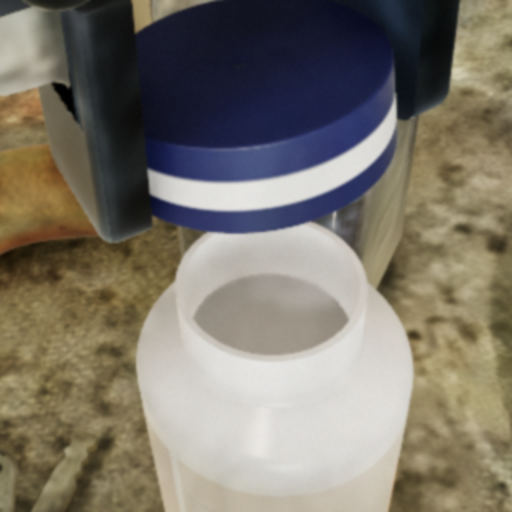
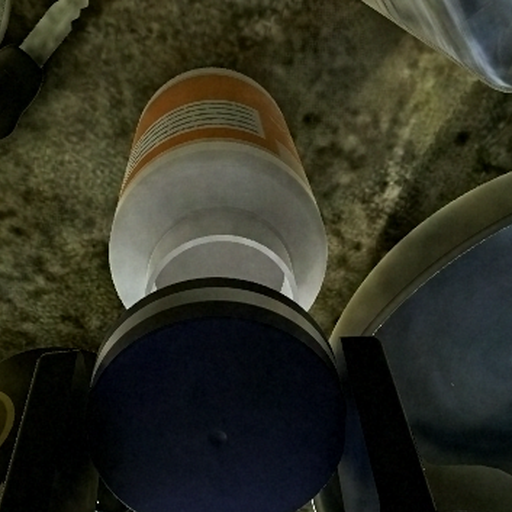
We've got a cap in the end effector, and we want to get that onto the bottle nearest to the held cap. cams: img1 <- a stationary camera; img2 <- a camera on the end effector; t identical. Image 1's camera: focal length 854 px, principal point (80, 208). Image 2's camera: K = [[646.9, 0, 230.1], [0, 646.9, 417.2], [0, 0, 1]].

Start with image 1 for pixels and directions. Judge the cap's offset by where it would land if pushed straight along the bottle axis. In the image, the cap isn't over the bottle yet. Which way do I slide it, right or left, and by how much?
Right, 3 mm

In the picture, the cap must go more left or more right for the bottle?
More right

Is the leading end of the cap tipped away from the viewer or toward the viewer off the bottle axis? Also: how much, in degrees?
toward, 5°

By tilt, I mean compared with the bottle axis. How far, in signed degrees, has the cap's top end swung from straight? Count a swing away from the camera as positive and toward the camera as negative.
+5°

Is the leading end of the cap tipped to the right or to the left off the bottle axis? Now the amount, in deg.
right, 3°
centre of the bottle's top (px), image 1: (268, 282)
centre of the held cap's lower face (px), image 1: (248, 142)
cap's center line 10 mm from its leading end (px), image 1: (242, 83)
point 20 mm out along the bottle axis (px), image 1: (267, 199)
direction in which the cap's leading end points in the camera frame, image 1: [0.21, 0.76, 0.62]
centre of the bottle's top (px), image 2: (221, 308)
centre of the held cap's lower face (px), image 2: (216, 392)
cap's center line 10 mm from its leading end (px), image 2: (217, 425)
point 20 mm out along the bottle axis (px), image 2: (224, 364)
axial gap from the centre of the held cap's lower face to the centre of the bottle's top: 31 mm
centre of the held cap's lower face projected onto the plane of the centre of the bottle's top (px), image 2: (212, 300)
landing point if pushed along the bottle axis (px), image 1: (253, 278)

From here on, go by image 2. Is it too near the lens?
Yes

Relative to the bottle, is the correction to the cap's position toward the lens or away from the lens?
Away from the lens
